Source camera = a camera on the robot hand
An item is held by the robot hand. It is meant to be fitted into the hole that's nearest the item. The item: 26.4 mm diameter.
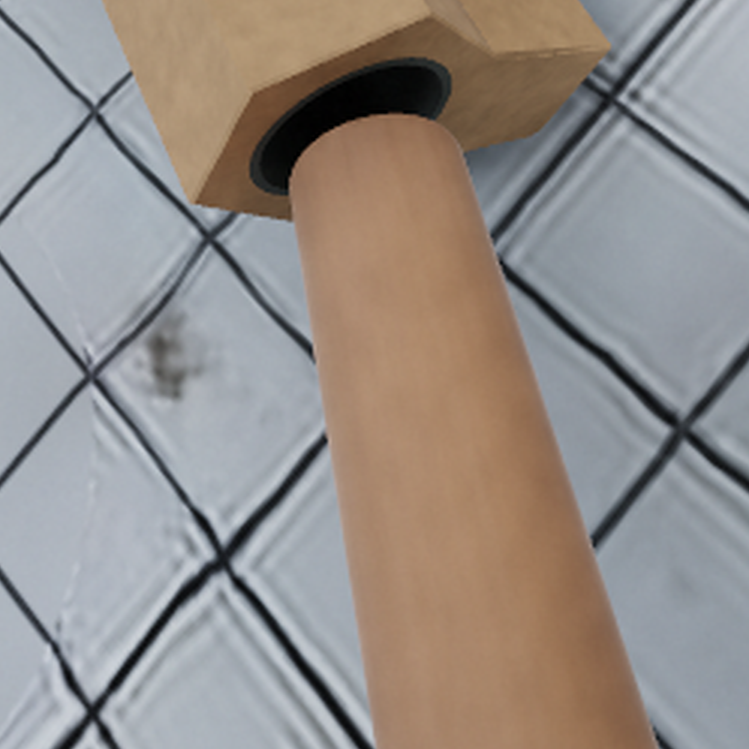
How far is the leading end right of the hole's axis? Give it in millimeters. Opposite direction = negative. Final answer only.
-0.1

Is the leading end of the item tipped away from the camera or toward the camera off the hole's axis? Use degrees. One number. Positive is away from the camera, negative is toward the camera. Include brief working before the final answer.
If it were straight, the item would be seen about 67° from end-on
It's seen about 51° from end-on
Its back end leans 67 - 51 = 16° toward the camera, so its leading end points away from the camera
=> 16

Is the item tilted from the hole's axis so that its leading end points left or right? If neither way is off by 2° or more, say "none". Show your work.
Leading end at [376, 172]
50 mm back along its center line: [457, 507]
If it were straight, that would be at [551, 492]
The difference has a component of 85.7 px left
At about 8.44 px/mm, that's 85.7 / 8.44 = 10.2 mm
Its back end leans asin(10.2 / 50) = 12° that way, so its leading end points right
=> Right

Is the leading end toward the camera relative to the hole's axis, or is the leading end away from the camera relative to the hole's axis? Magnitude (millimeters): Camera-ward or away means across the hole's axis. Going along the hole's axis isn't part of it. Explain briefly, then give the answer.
Leading end at [376, 172], hole at [354, 130]
Gap along the axis ≈ 8.9 mm
Pushed straight in, it lands at [350, 125]
Its miss has a component of 6.1 px toward the camera
Scale that way ≈ 2.82 px/mm
Offset = 6.1 / 2.82 = 2.2 mm
=> 2.2 mm toward
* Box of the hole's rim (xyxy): [259, 65, 442, 189]
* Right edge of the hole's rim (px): [441, 82]
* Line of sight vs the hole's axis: 64°
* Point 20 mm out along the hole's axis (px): [413, 238]
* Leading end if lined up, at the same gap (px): [379, 176]
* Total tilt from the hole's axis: 20°
